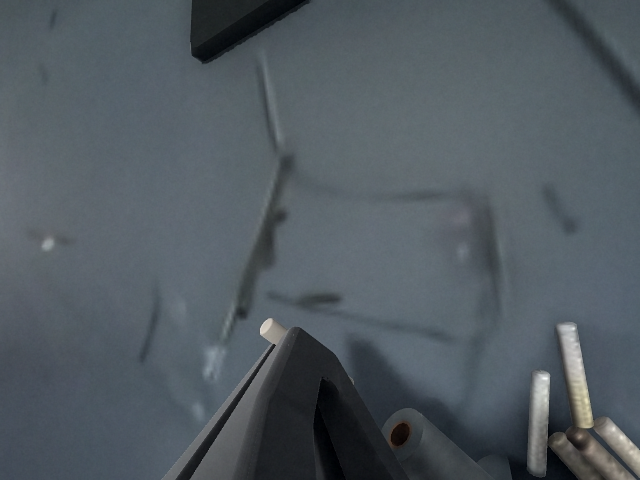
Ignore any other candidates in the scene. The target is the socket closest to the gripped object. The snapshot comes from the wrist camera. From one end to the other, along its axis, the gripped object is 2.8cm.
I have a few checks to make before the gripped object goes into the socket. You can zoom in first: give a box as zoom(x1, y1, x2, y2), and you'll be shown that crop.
zoom(250, 250, 480, 480)
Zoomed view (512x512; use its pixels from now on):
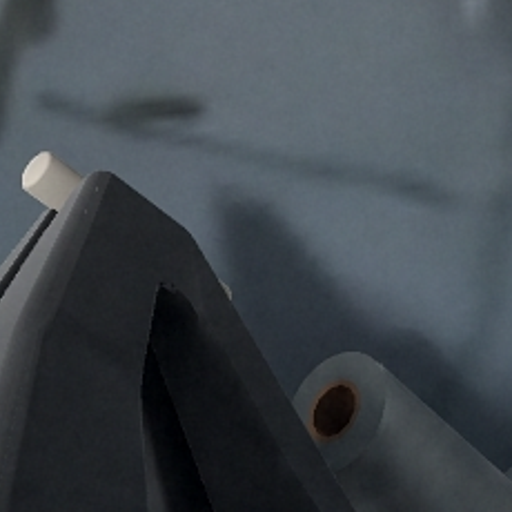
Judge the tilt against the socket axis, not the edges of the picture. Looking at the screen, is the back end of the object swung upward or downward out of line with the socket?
downward
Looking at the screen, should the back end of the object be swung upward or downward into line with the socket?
upward
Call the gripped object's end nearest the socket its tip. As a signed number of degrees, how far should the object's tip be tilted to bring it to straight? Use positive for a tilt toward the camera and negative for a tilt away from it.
+5°
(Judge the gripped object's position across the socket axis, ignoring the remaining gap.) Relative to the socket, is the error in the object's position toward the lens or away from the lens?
Away from the lens
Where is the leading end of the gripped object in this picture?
(219, 306)
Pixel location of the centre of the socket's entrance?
(333, 410)
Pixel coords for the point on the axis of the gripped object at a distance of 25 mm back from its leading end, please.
(55, 184)
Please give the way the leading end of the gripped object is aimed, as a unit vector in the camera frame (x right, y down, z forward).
[0.70, 0.63, 0.34]
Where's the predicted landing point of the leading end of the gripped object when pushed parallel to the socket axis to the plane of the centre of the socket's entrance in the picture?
(292, 369)
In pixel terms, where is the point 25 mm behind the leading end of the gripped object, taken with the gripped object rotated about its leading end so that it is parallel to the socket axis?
(58, 168)
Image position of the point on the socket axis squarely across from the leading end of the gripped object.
(254, 342)
